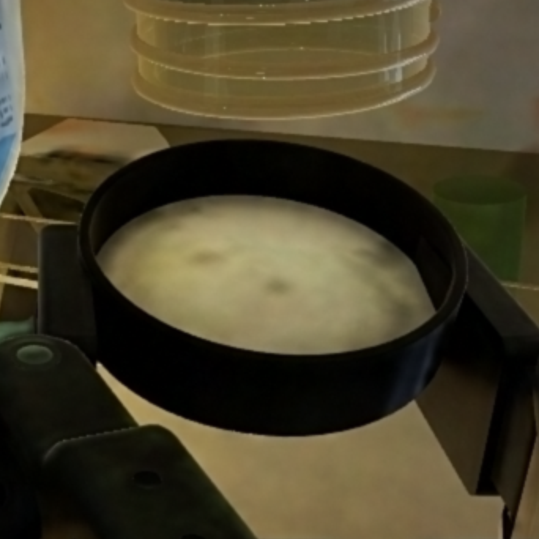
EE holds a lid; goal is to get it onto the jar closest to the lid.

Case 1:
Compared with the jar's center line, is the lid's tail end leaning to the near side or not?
no
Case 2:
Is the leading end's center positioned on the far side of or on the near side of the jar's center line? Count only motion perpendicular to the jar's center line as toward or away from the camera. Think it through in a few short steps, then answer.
Leading end at [270, 235], jar at [279, 81]
Gap along the axis ≈ 13.6 mm
Pushed straight on, it lands at [270, 136]
Its miss has a component of 54.9 px to the near side
Scale that way ≈ 2.01 px/mm
Offset = 54.9 / 2.01 = 27.3 mm
Answer: near side
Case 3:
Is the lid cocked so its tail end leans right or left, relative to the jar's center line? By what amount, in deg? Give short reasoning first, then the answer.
Leading end at [270, 235]
10 mm back along its center line: [259, 293]
If it were straight, that would be at [271, 302]
The difference has a component of 11.4 px left
At about 7.37 px/mm, that's 11.4 / 7.37 = 1.5 mm
Its tail end leans asin(1.5 / 10) = 9° that way, so its leading end points right
Answer: 9° left
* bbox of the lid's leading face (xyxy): [79, 137, 468, 361]
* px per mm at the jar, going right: 6.8
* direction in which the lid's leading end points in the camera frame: [0.03, -0.77, -0.63]
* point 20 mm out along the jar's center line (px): [280, 206]
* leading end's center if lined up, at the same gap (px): [279, 167]
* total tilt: 15°
